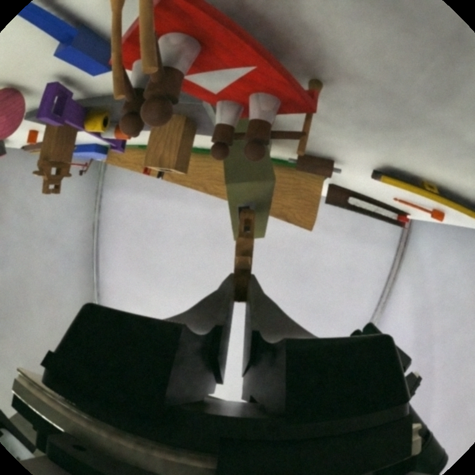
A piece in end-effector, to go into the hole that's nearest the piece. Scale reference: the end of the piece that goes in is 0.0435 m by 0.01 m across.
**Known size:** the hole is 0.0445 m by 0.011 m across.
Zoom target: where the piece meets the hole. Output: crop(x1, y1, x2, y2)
crop(200, 130, 390, 320)
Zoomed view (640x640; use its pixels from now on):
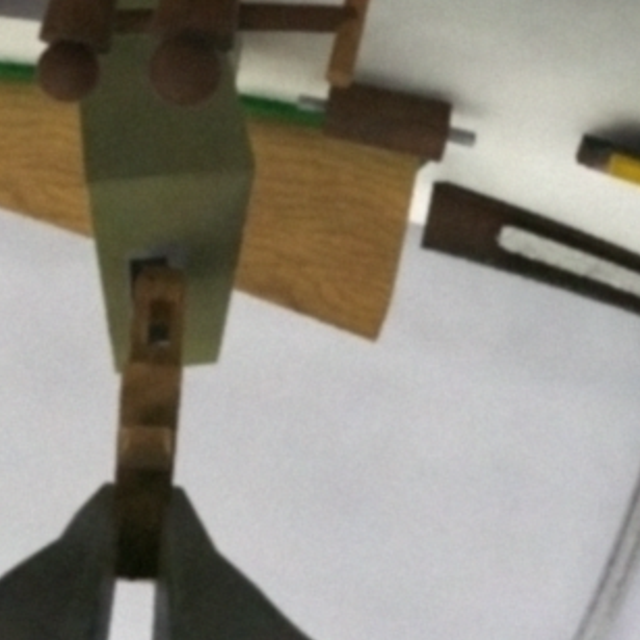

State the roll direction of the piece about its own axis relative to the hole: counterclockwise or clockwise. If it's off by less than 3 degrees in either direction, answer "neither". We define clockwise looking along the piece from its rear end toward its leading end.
neither

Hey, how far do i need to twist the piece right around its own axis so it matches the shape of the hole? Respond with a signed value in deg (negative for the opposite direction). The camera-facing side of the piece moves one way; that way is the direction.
-1

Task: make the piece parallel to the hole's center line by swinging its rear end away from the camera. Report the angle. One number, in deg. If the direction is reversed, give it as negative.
-1

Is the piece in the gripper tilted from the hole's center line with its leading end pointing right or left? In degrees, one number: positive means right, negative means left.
+11

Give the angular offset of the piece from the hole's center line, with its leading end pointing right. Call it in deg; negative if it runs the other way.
+11

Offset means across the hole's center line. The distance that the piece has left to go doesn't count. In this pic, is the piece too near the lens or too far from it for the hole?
Too near

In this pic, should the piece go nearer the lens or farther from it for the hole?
Farther

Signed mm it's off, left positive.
-2 mm

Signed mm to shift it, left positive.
2 mm

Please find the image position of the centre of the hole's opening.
(156, 305)

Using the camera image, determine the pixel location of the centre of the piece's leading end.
(162, 278)

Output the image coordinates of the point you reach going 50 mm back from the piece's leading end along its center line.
(141, 524)

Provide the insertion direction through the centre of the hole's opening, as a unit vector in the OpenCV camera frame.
[-0.10, -0.93, 0.36]

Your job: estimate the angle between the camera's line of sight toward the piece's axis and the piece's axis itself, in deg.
64 degrees

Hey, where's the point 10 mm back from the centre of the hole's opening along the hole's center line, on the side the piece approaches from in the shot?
(161, 345)

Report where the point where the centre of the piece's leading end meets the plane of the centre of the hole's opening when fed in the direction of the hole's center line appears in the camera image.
(161, 269)

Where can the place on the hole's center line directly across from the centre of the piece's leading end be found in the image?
(157, 313)

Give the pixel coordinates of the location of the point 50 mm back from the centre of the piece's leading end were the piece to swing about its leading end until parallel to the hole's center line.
(193, 522)
